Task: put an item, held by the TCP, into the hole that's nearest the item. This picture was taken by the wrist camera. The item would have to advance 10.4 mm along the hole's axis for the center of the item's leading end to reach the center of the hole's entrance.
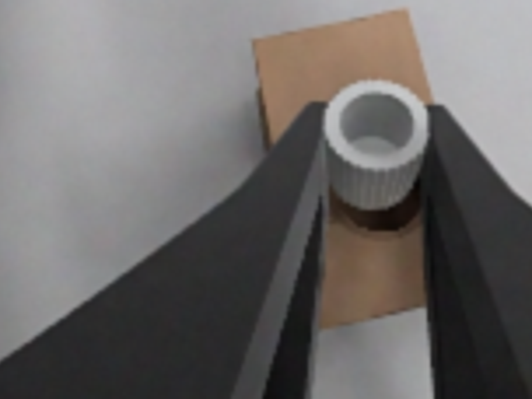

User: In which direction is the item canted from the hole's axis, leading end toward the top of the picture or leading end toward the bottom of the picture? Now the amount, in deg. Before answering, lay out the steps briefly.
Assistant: Leading end at (370, 173)
10 mm back along its center line: (374, 143)
If it were straight, that would be at (372, 162)
The difference has a component of 19.4 px toward the top of the picture
At about 6.36 px/mm, that's 19.4 / 6.36 = 3.1 mm
Its tail end leans asin(3.1 / 10) = 18° that way, so its leading end points toward the bottom of the picture
Answer: 18 deg down
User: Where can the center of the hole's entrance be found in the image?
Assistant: (381, 186)
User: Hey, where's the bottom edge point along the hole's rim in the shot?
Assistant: (381, 232)
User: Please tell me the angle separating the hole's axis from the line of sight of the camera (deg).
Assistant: 9
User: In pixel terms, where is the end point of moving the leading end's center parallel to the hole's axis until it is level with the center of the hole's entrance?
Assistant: (369, 183)
